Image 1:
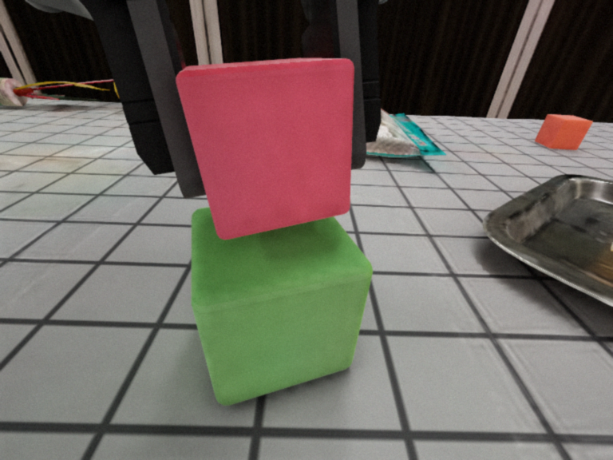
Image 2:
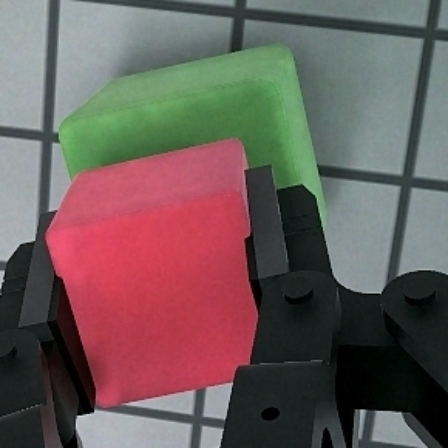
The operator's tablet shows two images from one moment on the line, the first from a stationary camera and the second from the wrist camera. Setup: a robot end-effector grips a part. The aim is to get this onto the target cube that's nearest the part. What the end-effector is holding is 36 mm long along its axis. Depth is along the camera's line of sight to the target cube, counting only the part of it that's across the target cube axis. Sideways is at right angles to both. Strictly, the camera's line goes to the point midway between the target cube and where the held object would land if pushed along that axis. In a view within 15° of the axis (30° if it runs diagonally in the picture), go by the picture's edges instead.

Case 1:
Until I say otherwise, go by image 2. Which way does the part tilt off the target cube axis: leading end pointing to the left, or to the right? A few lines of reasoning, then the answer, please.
Leading end at (177, 234)
30 mm back along its center line: (167, 291)
If it were straight, that would be at (151, 287)
The difference has a component of 16.1 px to the right
At about 5.5 px/mm, that's 16.1 / 5.5 = 2.9 mm
Its rear end leans asin(2.9 / 30) = 6° that way, so its leading end points to the left
Answer: left
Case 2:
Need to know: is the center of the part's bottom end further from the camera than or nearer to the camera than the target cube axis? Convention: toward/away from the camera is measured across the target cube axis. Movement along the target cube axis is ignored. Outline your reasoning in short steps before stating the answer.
Image 2: leading end at (177, 234), target cube at (187, 207)
Image 1: leading end at (273, 199), target cube at (272, 231)
Let g be the gap along the axis, d the offset away from image 2's camera, and s the offset to the right in image 2
s ≈ 0.5 mm
In image 2 it looks 5.8 mm out along the axis: 0.33 g + 0.94 d = 5.8
In image 1 it looks 9.8 mm out along the axis: 0.83 g + 0.5 d + 0.25 s = 9.8
Solving: g = 10.1 mm, d = 2.6 mm
Answer: further
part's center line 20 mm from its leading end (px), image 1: (265, 133)
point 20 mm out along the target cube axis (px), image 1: (270, 172)
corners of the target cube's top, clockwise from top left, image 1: (193, 206), (317, 192), (374, 264), (193, 300)
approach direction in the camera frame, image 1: [-0.04, 0.83, 0.55]
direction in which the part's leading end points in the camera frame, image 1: [0.06, 0.84, 0.54]
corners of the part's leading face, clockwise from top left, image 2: (73, 171), (240, 134), (278, 294), (118, 327)
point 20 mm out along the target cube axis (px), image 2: (172, 238)
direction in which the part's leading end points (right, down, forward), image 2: [0.03, -0.32, 0.95]
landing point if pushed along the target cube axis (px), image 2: (185, 219)
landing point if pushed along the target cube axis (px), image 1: (274, 227)
